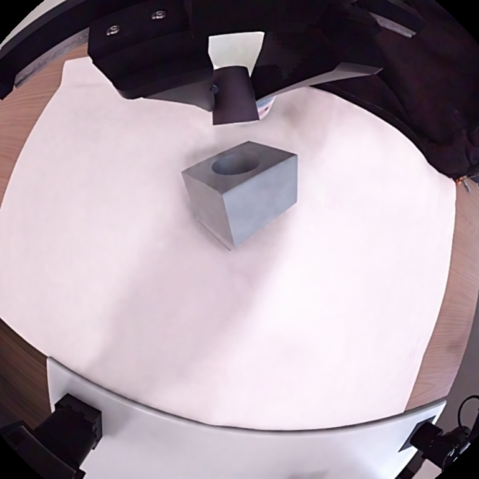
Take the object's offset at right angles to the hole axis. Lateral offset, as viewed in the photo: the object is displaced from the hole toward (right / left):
Right

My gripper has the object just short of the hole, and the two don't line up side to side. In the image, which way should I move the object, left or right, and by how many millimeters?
Left, 4.4 mm

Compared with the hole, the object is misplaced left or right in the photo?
Right

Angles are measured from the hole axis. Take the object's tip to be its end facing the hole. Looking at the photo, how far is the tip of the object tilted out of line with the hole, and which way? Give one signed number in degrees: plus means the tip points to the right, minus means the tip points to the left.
-3°

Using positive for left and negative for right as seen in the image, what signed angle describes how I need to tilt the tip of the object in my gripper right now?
-3°

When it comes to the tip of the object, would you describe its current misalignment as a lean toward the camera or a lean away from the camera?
Toward
